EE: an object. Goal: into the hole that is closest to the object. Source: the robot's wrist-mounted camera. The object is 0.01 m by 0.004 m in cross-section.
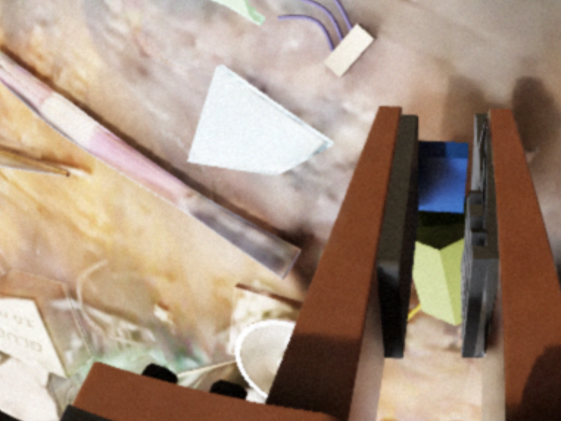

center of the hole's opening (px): [441, 218]
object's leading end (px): [440, 203]
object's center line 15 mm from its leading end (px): [441, 159]
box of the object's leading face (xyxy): [415, 194, 463, 212]
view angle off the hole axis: 46 degrees
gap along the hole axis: 6.2 mm
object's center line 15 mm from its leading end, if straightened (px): [429, 148]
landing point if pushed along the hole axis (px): [444, 223]
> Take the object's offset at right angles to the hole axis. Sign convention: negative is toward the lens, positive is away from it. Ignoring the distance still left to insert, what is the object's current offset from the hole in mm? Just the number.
-2.0
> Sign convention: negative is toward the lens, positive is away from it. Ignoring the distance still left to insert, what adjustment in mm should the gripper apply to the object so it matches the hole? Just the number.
2.0
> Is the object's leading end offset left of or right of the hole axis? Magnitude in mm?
right, 0.3 mm
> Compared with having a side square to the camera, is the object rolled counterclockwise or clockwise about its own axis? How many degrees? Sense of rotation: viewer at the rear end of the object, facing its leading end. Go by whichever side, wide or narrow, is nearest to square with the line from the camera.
clockwise, 3 degrees
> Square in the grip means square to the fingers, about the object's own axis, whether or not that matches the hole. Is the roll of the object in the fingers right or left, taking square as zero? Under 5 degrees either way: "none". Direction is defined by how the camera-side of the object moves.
none
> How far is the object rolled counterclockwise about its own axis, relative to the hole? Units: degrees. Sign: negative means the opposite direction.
-2
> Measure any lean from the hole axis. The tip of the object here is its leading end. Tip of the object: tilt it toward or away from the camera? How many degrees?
Toward, 13°
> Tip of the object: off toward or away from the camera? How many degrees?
Away, 13°
